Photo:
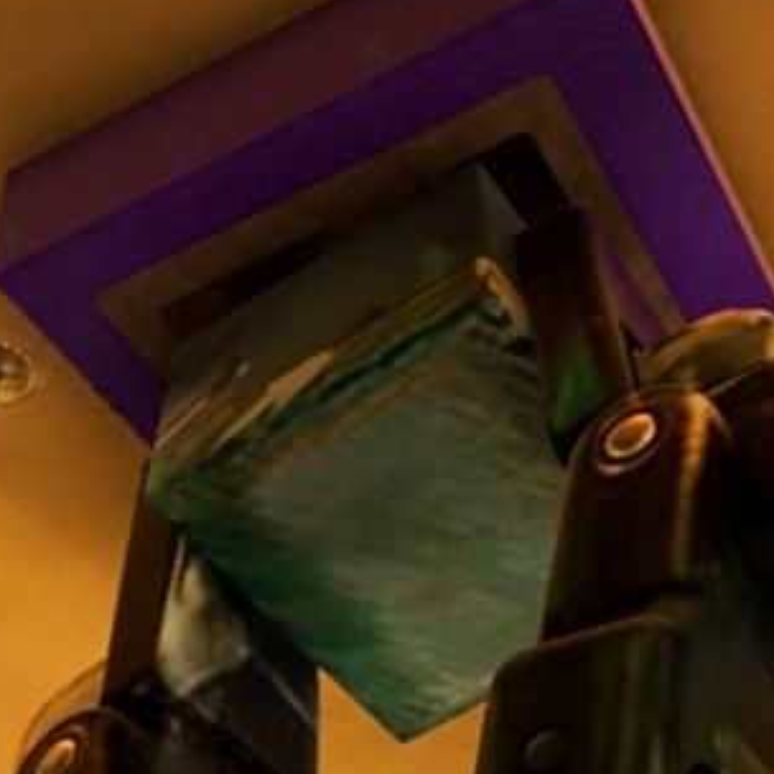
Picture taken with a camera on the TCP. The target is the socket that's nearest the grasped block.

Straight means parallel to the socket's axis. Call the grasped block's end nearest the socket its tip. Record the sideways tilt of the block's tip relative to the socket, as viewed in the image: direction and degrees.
Right, 2.2°
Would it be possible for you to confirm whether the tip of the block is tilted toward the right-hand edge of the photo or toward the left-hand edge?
It is tilted toward the right-hand edge.
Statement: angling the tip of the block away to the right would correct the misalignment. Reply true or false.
false
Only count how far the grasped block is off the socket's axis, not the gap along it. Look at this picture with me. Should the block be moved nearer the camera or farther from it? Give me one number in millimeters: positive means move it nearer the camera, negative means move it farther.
-2 mm
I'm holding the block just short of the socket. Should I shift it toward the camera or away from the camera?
I should shift it away from the camera.
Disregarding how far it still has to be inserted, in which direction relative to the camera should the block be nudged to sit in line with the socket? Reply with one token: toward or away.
away
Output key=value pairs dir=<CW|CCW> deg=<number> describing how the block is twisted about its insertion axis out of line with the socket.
dir=CCW deg=5.8
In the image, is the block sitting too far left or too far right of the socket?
Left
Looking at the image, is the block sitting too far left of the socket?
Yes
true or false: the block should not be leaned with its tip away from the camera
true
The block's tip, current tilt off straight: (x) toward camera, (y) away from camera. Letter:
y
